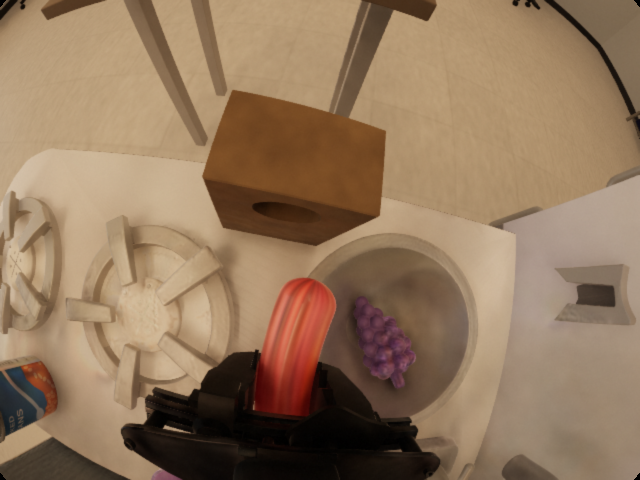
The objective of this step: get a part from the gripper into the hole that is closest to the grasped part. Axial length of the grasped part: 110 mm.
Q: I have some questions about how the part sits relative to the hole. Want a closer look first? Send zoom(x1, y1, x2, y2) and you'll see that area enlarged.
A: zoom(170, 120, 520, 470)
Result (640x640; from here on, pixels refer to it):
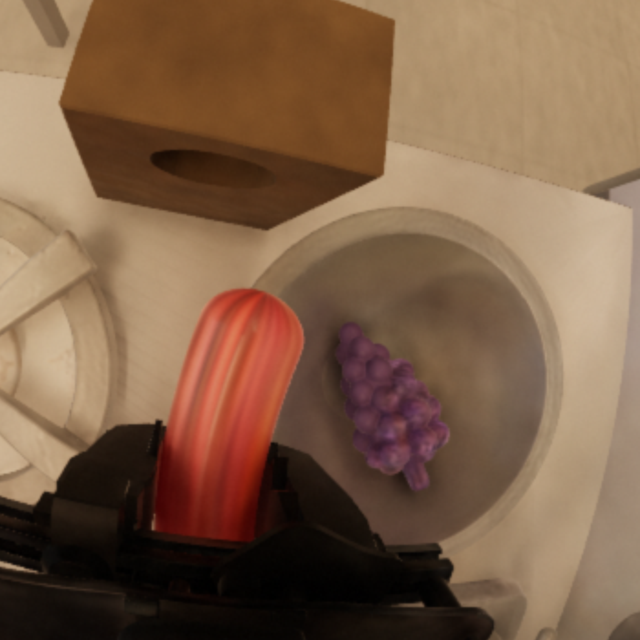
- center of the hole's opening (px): (212, 170)
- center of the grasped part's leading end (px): (252, 288)
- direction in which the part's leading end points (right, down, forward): [0.14, -0.99, 0.10]
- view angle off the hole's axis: 75.0°
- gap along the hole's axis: 26 mm
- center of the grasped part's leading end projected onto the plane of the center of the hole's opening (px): (269, 184)
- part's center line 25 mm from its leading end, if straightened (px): (237, 390)
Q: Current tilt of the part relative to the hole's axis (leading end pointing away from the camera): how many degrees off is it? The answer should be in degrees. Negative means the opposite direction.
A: -4.7
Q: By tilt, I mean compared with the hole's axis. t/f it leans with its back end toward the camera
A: false
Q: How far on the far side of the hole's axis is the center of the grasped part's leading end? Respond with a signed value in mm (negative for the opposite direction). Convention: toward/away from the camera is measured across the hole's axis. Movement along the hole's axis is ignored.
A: +4
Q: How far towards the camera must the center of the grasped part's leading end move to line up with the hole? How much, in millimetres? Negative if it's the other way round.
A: +4
